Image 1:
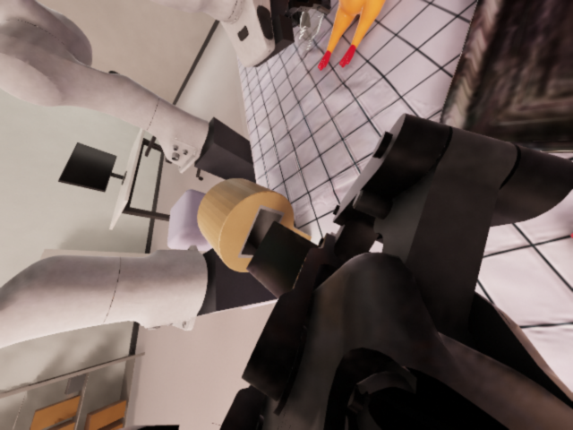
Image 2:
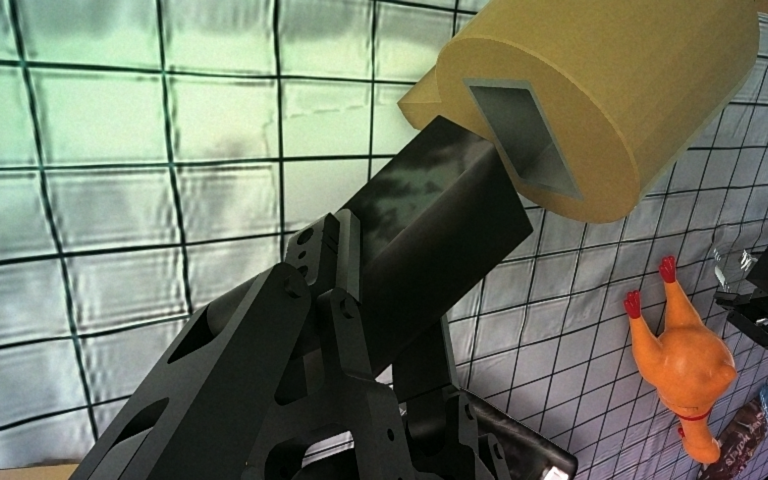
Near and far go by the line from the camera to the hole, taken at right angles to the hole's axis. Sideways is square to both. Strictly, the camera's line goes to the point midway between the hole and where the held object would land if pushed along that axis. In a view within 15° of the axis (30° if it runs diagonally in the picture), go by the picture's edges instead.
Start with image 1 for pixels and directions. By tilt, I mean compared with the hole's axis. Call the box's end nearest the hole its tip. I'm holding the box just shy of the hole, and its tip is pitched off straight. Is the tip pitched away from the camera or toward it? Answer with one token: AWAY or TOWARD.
TOWARD
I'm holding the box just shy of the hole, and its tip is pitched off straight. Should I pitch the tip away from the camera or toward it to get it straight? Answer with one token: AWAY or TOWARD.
AWAY
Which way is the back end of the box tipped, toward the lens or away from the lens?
Away from the lens
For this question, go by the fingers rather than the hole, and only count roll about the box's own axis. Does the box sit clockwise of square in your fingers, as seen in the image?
Yes
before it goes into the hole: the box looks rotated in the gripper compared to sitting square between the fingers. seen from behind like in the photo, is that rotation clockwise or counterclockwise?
clockwise
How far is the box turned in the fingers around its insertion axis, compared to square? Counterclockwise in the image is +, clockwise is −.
-10°
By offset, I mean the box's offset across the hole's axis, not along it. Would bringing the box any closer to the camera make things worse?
Yes
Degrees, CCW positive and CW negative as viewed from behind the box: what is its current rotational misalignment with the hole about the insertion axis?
-10°
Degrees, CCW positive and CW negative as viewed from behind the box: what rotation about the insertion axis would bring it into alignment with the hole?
10°
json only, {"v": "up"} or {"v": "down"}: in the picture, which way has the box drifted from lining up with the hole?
{"v": "down"}
